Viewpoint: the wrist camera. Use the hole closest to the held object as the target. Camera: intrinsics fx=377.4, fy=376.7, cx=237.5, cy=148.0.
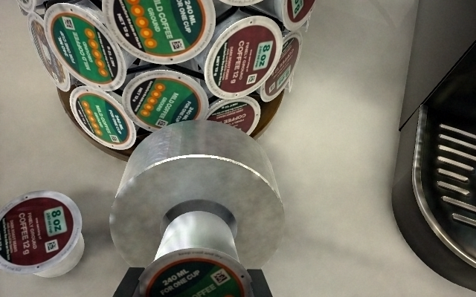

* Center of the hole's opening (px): (199,230)
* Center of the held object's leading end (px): (198,239)
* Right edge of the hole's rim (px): (237,230)
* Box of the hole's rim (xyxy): [160, 199, 237, 257]
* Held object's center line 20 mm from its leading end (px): (197,263)
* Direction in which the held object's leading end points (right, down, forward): [-0.07, -0.34, 0.94]
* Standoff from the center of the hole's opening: 6 mm
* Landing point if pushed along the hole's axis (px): (198,231)

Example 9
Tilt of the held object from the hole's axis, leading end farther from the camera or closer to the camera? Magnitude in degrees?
10° farther

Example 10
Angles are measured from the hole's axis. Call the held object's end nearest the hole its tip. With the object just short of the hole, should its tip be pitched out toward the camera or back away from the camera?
Out toward the camera

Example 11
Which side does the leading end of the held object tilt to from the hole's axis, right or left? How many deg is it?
1° right

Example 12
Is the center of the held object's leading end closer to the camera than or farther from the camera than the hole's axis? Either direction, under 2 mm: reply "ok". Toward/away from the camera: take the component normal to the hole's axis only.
ok
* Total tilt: 10°
